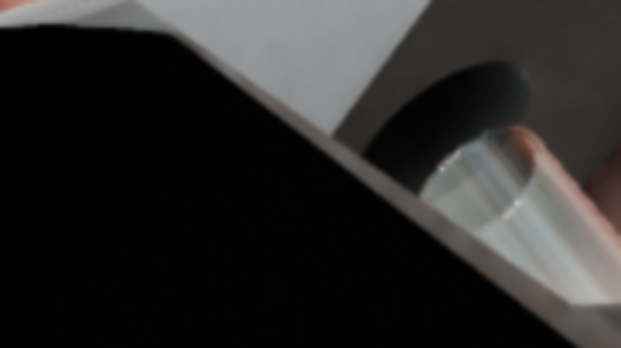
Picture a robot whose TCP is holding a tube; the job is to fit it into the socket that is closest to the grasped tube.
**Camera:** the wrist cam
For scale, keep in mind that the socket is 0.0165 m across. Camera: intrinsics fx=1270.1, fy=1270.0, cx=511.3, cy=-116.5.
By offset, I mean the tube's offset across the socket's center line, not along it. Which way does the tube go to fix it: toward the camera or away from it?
Toward the camera, 5.5 mm.

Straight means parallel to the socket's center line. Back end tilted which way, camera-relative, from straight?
Toward the camera.
